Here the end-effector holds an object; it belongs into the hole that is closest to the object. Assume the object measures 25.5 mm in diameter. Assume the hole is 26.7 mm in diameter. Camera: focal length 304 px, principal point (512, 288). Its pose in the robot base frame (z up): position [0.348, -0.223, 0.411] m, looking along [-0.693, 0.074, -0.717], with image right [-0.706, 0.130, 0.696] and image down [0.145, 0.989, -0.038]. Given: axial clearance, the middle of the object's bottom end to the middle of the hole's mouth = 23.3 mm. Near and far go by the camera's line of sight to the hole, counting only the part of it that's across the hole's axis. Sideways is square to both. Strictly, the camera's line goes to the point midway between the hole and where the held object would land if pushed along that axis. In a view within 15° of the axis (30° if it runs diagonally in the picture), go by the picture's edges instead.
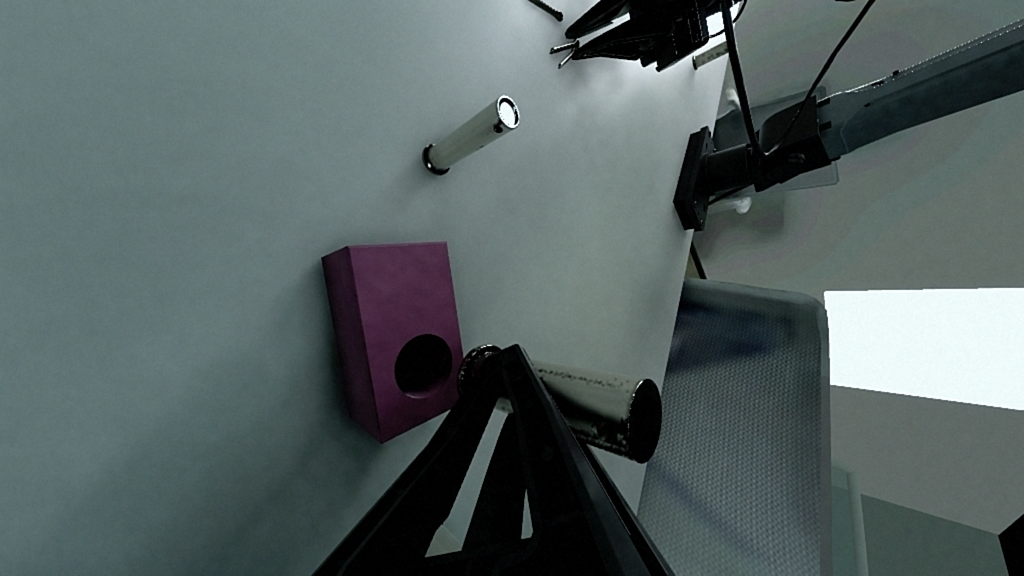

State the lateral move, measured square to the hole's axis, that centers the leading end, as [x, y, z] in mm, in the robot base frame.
[11.9, -4.9, 0.0]
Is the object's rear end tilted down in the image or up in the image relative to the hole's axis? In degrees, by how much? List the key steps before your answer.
Leading end at (483, 376)
50 mm back along its center line: (594, 406)
If it were straight, that would be at (595, 406)
The difference has a component of 0.6 px up in the image
At about 3.75 px/mm, that's 0.6 / 3.75 = 0.2 mm
Its rear end leans asin(0.2 / 50) = 0° that way
=> 0 degrees
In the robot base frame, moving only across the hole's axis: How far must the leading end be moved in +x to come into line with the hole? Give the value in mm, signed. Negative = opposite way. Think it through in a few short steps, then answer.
Move down in the image ≈ 2.1 mm, along [0.52, 0.85, 0.00]
Move away from the camera ≈ -12.6 mm, along [-0.85, 0.52, 0.00]
x: 2.1 × 0.52 + -12.6 × -0.85 = 11.8 mm
=> 11.8
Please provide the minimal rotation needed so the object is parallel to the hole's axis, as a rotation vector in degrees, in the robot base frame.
[0, 0, 0]
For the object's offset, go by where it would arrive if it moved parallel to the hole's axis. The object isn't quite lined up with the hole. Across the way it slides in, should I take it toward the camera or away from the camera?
toward
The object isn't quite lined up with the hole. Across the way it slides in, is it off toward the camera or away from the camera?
away
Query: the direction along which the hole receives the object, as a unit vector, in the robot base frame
[0.00, 0.00, -1.00]
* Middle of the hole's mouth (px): (425, 365)
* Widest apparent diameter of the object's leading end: 67 px
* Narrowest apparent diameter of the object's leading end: 49 px
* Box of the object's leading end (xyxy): [455, 344, 506, 410]
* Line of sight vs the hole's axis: 30 degrees
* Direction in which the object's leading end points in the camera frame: [-0.69, 0.04, 0.72]
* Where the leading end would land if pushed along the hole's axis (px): (450, 367)
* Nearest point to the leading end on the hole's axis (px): (456, 374)
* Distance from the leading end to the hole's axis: 12.8 mm
